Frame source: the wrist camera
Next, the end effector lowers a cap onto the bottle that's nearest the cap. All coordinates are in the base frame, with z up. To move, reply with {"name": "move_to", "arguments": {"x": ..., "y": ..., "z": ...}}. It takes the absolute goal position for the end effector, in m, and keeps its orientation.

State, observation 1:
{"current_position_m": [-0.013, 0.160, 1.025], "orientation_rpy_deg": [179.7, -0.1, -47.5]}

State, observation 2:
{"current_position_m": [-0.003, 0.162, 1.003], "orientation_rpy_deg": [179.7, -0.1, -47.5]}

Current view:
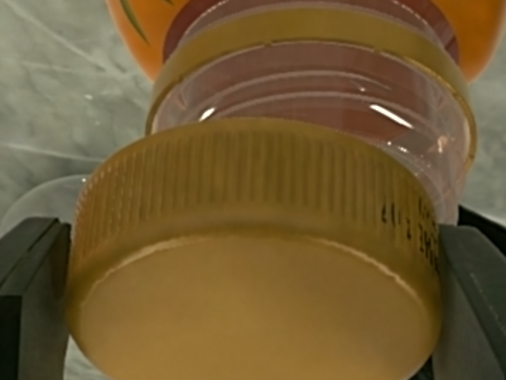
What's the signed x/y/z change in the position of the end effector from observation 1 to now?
[0.010, 0.002, -0.022]
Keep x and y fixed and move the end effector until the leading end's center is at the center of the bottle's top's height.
{"name": "move_to", "arguments": {"x": -0.003, "y": 0.162, "z": 0.998}}
